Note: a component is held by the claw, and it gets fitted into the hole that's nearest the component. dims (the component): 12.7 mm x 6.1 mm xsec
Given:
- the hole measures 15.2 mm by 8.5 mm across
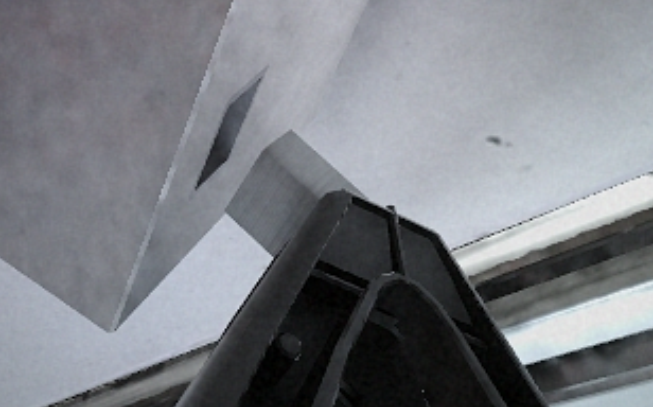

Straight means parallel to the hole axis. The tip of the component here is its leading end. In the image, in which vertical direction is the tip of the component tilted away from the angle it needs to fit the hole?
Up
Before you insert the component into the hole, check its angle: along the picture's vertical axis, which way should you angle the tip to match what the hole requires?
Down
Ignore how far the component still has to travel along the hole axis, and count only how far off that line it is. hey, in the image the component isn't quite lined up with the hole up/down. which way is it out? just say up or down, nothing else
down
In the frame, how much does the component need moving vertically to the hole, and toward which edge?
2 mm, toward the top edge
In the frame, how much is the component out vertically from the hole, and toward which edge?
2 mm, toward the bottom edge
